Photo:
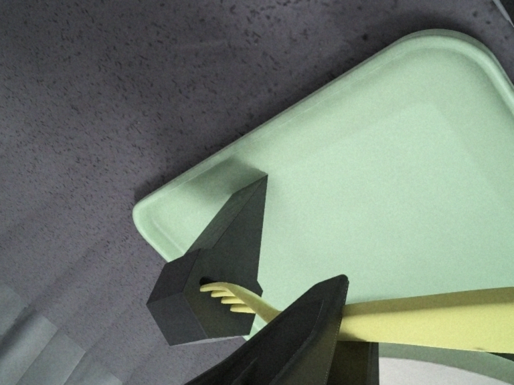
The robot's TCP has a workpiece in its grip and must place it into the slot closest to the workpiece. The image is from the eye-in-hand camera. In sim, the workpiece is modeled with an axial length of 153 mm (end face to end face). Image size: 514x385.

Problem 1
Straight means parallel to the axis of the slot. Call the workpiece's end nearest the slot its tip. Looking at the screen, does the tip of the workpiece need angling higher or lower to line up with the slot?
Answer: Lower
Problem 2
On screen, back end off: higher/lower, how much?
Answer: Lower, 7°
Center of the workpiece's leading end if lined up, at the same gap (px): [228, 290]
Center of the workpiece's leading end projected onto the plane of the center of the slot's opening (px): [214, 298]
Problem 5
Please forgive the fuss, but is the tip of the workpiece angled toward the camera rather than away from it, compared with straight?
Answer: No
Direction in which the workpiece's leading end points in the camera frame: [-0.58, 0.20, 0.79]
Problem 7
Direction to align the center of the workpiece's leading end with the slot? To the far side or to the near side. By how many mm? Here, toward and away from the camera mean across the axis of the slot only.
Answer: Far side, 7.1 mm
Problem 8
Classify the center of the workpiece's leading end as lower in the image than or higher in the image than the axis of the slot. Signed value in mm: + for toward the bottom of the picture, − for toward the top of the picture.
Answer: 1.6
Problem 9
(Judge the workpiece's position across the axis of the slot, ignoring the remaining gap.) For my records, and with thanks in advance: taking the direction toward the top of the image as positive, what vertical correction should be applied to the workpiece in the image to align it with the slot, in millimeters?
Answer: +1.6 mm
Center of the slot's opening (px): [225, 291]
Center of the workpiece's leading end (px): [217, 297]
